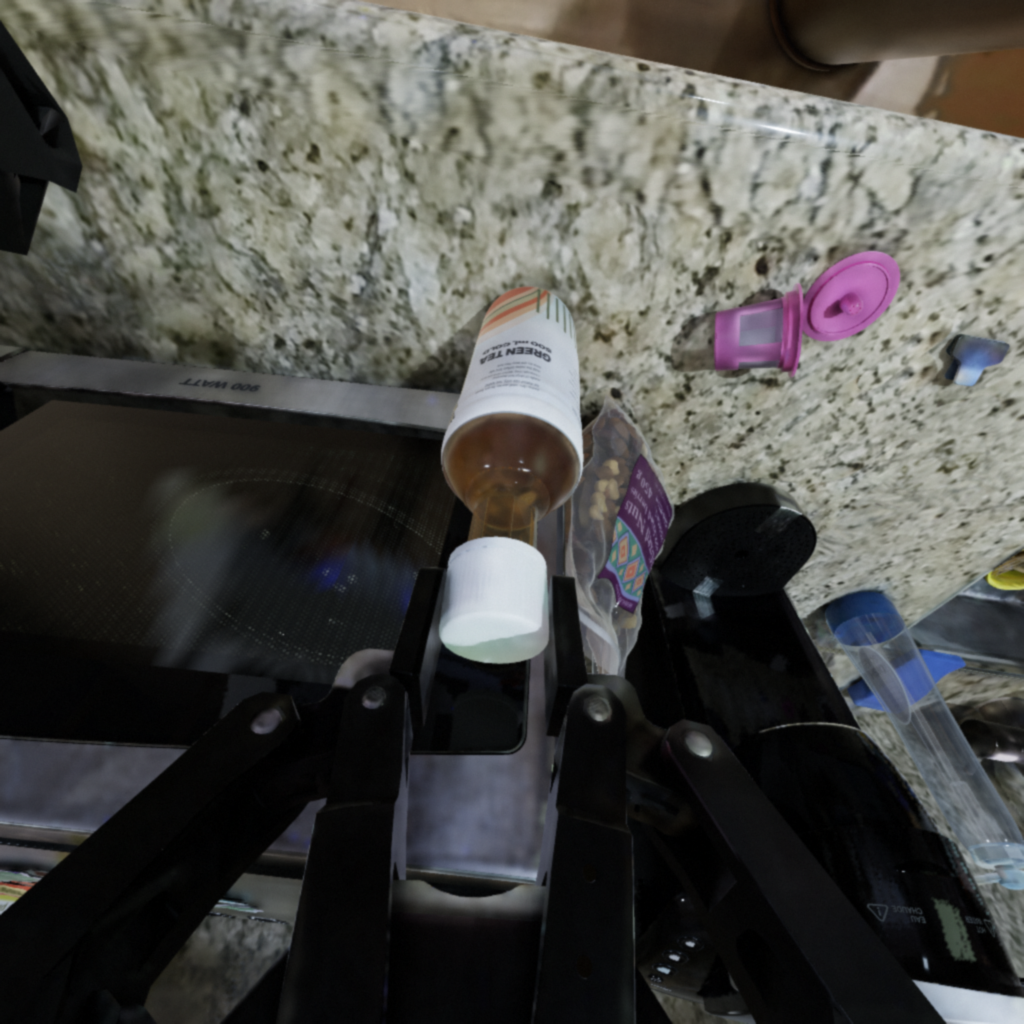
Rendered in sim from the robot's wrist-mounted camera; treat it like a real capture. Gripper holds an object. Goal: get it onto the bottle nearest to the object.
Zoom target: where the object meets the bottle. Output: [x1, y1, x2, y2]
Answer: [350, 390, 680, 720]
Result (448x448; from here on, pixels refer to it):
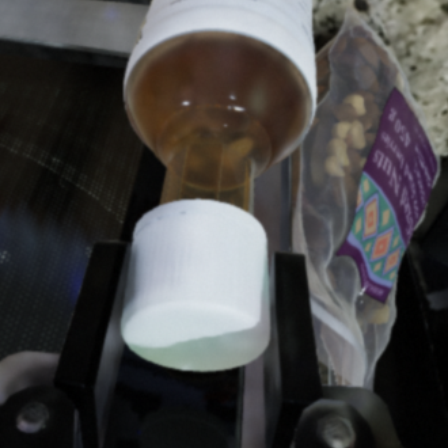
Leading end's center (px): (199, 240)
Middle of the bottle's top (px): (205, 230)
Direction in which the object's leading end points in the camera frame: [0.05, -0.75, 0.66]
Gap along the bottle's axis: 16 mm
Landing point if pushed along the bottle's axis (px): (206, 188)
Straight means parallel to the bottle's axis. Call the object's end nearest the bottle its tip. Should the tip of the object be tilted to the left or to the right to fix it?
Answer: The tip should be tilted to the right.
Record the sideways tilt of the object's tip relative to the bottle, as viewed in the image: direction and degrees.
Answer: Left, 2°
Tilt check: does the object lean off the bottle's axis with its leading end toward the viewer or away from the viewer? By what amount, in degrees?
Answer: 5° toward
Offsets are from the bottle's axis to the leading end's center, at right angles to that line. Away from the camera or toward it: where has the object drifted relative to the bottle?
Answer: Toward it
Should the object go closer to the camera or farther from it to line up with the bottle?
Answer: Farther
